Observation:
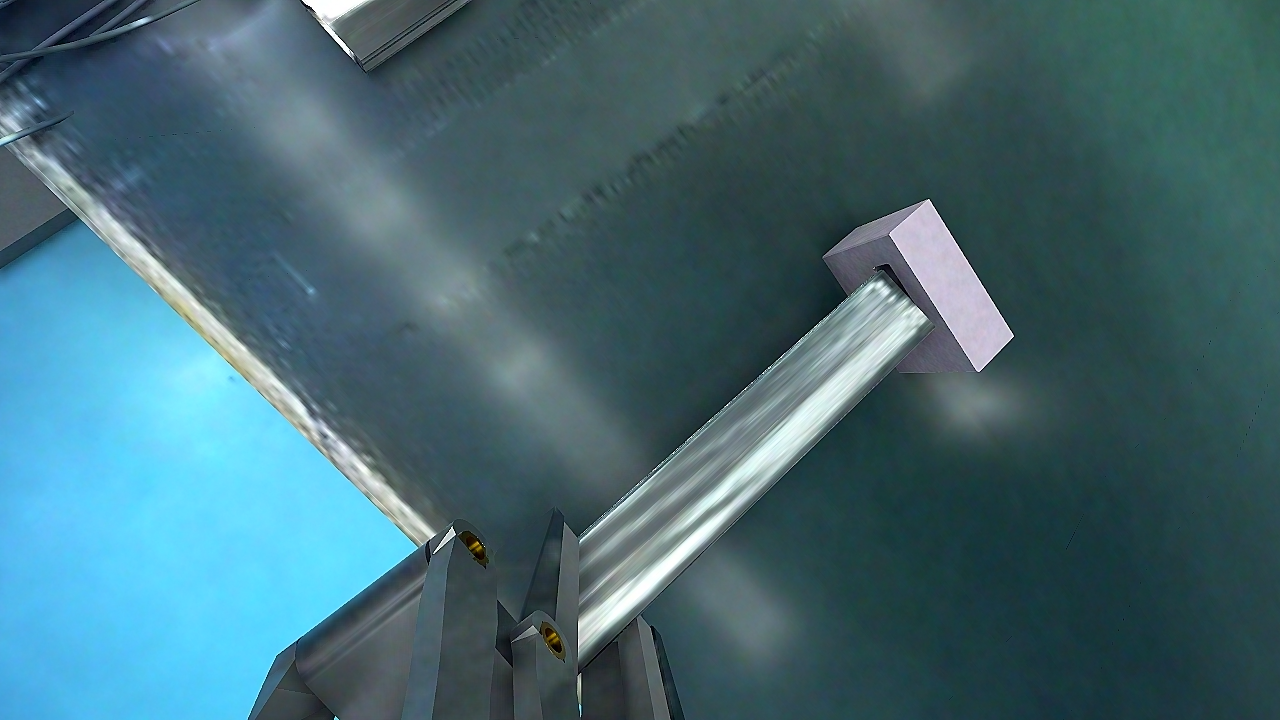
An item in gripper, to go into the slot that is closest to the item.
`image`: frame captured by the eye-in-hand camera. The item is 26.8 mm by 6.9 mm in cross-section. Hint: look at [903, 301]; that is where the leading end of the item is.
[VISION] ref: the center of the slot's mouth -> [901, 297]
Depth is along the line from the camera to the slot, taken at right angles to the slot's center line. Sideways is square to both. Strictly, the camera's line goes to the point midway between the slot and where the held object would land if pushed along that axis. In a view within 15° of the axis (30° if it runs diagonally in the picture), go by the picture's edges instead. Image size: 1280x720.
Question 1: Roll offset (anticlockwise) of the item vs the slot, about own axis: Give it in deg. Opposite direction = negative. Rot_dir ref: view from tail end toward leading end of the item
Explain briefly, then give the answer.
Across its leading end, its midline runs from [876, 272] to [929, 330]
Matched to the slot, that would run from [882, 269] to [922, 332]
So it's rolled about 14° anticlockwise
Answer: 14
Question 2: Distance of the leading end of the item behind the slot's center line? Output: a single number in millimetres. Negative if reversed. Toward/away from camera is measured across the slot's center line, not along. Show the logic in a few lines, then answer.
Leading end at [903, 301], slot at [901, 297]
Gap along the axis ≈ 3.1 mm
Pushed straight in, it lands at [908, 296]
Its miss has a component of 6.3 px toward the viewer
Scale that way ≈ 1.88 px/mm
Offset = 6.3 / 1.88 = 3.4 mm
Answer: -3.4
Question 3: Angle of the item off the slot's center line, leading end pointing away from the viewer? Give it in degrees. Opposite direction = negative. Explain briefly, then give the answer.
Leading end at [903, 301]
50 mm back along its center line: [806, 391]
If it were straight, that would be at [804, 391]
The difference has a component of 1.1 px toward the viewer
At about 1.3 px/mm, that's 1.1 / 1.3 = 0.8 mm
Its tail end leans asin(0.8 / 50) = 1° that way, so its leading end points away from the viewer
Answer: 1
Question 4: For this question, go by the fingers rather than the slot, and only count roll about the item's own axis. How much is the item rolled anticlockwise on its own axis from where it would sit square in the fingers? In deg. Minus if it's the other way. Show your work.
Across its leading end, its midline runs from [876, 272] to [929, 330]
Square in the fingers, that would run from [882, 269] to [923, 332]
So it's rolled about 13° anticlockwise
Answer: 13
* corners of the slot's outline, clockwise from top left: [872, 267], [888, 263], [930, 328], [912, 330]
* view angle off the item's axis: 52°
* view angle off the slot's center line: 53°
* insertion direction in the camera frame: [0.75, -0.61, 0.24]
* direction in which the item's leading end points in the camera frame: [0.75, -0.61, 0.25]
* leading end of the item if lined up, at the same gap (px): [895, 302]
